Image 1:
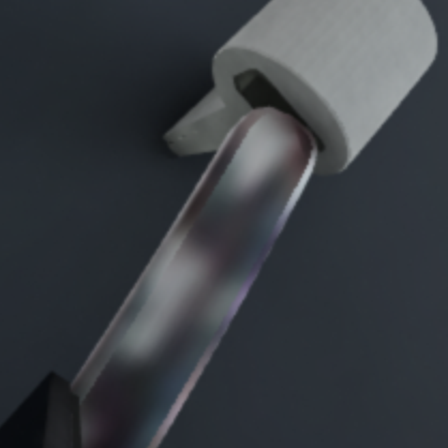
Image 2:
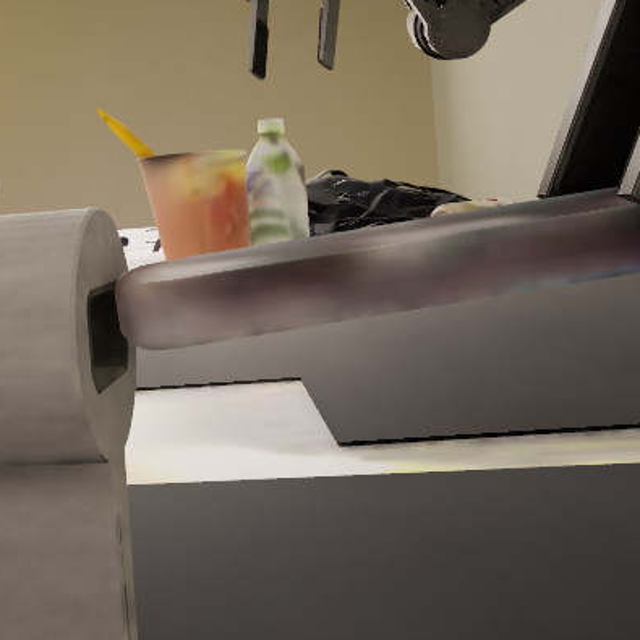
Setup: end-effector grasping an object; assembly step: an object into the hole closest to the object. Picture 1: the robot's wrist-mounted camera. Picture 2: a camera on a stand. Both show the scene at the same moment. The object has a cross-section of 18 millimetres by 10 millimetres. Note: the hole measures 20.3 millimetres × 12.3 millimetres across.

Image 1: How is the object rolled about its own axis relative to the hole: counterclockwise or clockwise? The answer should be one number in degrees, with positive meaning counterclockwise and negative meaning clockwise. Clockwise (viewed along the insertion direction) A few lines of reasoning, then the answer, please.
Across its leading end, its midline runs from x=263, y=105 to x=310, y=137
Matched to the hole, that would run from x=265, y=104 to x=308, y=138
So it's rolled about 9° counterclockwise
=> +9
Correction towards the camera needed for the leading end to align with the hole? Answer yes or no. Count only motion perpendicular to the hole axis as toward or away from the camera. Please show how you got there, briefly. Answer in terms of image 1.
Image 1: leading end at x=287, y=121, hole at x=277, y=114
Image 2: leading end at x=117, y=310, hole at x=109, y=333
Let g be the gap along the axis, d the offset away from image 1's camera, and s the offset to the right in image 1
s ≈ 2.6 mm
In image 1 it looks -0.2 mm out along the axis: 0.9 g + 0.44 d = -0.2
In image 2 it looks -3.3 mm across the axis (down is positive): 0.93 d - 0.36 s = -3.3
Solving: g = 1.0 mm, d = -2.5 mm
=> no
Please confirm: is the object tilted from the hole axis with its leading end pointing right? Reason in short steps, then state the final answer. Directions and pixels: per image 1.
Leading end at x=287, y=121
50 mm back along its center line: x=169, y=325
If it were straight, that would be at x=121, y=290
The difference has a component of 58.0 px right
At about 5.35 px/mm, that's 58.0 / 5.35 = 10.8 mm
Its tail end leans asin(10.8 / 50) = 12° that way, so its leading end points left
=> no
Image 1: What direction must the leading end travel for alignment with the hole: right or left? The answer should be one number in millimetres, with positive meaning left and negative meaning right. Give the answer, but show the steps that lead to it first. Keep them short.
Leading end at x=287, y=121, hole at x=277, y=114
Gap along the axis ≈ 1.0 mm
Pushed straight in, it lands at x=290, y=118
Its miss has a component of 12.4 px right
Scale that way ≈ 4.7 px/mm
Offset = 12.4 / 4.7 = 2.6 mm
=> +2.6
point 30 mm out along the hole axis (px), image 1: x=183, y=210
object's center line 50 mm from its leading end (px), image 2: x=450, y=256
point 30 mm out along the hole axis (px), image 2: x=317, y=321
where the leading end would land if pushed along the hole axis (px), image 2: x=110, y=310
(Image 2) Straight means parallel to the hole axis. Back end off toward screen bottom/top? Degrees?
Toward screen top, 6°
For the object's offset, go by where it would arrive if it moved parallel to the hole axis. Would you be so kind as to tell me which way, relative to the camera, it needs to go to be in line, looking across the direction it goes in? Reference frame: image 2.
Toward the camera
